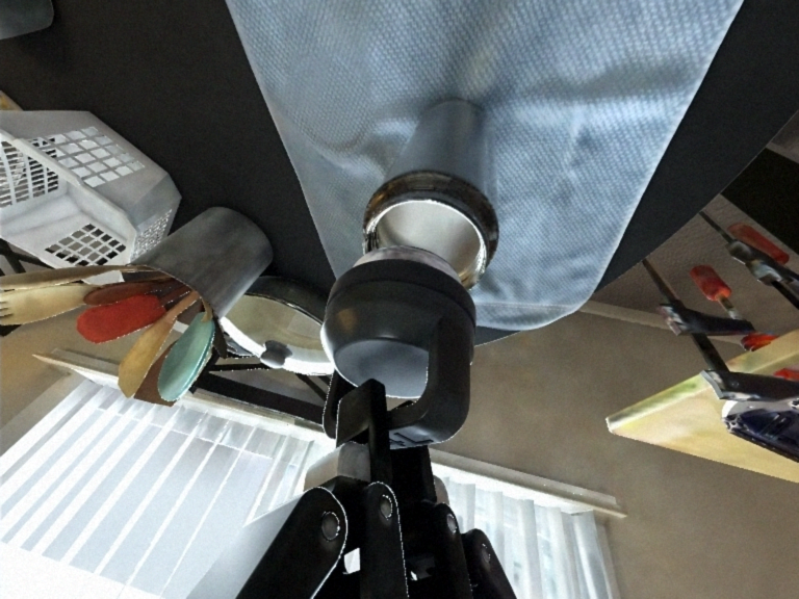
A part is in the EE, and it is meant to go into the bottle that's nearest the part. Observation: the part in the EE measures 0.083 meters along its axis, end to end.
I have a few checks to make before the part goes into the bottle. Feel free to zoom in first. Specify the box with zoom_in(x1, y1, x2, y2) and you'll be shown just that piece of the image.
zoom_in(250, 90, 600, 440)
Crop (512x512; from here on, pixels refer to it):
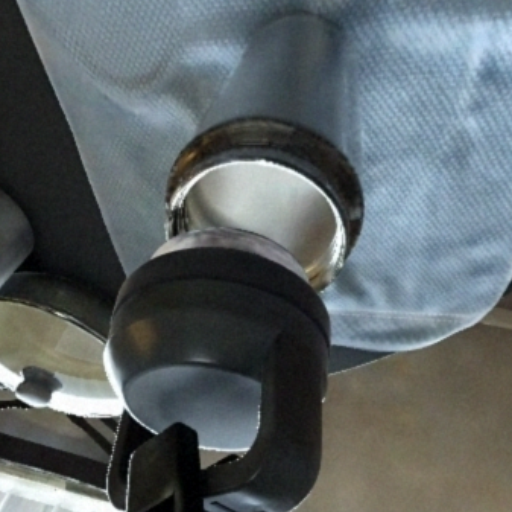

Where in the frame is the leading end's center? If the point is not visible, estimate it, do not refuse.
(226, 295)

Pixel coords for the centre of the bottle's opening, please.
(252, 246)

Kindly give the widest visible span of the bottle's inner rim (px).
176 px

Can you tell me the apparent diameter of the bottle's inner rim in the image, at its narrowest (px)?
142 px

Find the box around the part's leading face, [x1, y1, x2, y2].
[145, 227, 310, 346]

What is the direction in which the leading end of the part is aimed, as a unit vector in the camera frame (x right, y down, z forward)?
[0.12, -0.73, 0.67]

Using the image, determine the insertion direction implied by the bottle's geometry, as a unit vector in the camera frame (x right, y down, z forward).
[0.21, -0.71, 0.67]

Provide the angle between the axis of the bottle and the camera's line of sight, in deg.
38.5°

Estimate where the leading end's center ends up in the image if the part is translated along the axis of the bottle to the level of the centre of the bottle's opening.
(233, 271)

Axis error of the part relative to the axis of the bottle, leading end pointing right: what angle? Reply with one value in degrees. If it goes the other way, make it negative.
-5.5

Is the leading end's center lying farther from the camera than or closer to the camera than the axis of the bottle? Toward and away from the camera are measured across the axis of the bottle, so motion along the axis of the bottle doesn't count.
farther
